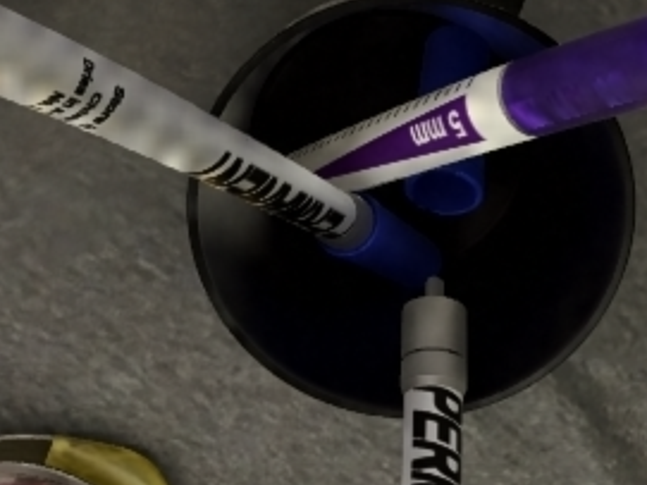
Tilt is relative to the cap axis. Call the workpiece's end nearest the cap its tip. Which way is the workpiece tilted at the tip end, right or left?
Left
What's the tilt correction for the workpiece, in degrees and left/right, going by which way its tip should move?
5° right
